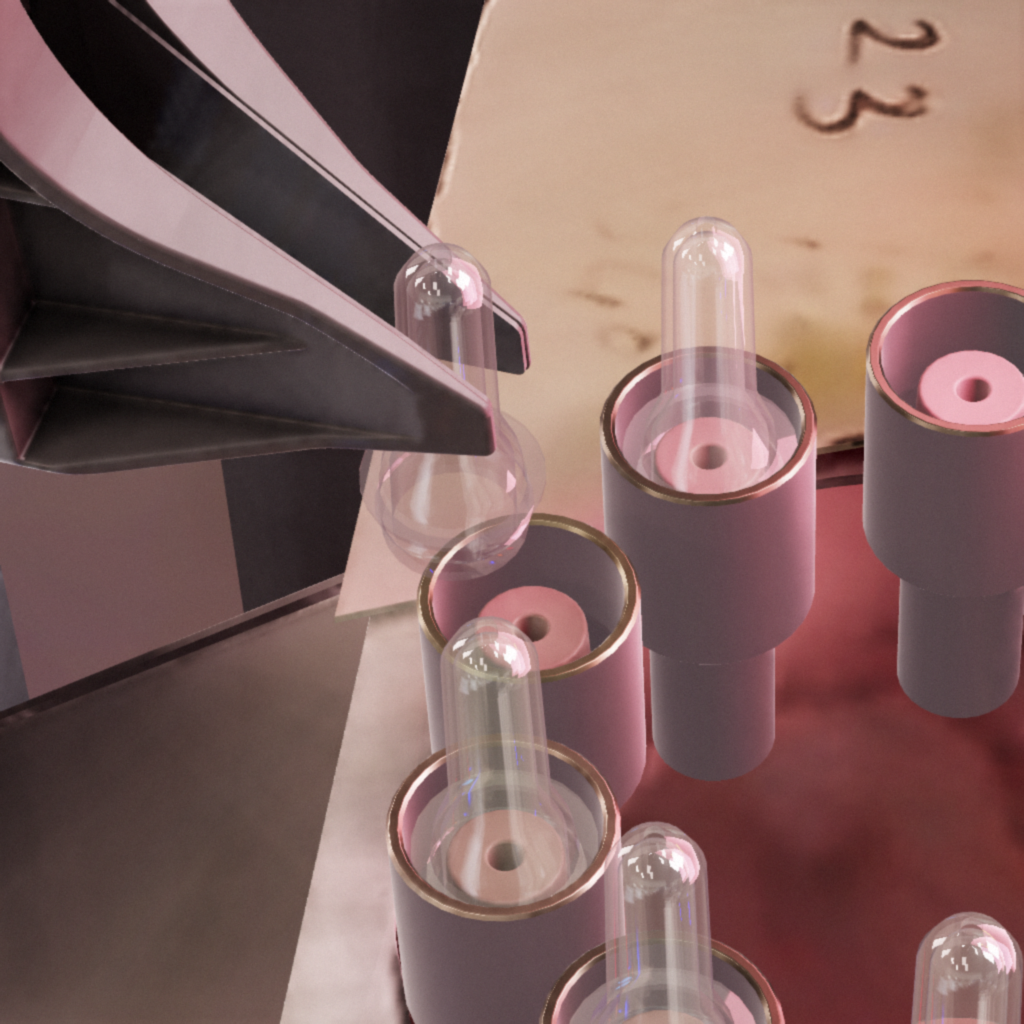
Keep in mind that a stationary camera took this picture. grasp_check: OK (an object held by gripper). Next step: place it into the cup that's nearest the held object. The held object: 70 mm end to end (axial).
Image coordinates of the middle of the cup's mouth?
[528, 594]

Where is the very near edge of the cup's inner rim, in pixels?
[534, 669]

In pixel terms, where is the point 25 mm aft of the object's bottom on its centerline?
[450, 430]

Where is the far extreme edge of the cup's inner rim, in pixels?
[521, 521]

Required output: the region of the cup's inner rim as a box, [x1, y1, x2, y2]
[431, 521, 625, 669]

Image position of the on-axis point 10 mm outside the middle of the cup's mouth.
[525, 556]

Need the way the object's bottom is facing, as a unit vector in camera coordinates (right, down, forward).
[0.02, 0.61, 0.79]

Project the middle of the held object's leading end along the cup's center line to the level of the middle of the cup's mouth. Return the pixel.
[461, 593]

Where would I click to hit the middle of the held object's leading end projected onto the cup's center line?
[523, 523]

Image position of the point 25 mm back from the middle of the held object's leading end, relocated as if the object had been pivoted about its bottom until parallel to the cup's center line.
[446, 422]

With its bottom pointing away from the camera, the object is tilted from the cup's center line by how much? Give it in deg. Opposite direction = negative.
4

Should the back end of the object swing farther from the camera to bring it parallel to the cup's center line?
Yes

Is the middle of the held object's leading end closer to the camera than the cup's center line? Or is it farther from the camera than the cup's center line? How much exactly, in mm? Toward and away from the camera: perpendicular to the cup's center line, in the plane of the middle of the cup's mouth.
1 mm farther

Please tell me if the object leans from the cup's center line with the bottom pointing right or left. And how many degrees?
1 degree left

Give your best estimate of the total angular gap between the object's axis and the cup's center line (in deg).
4
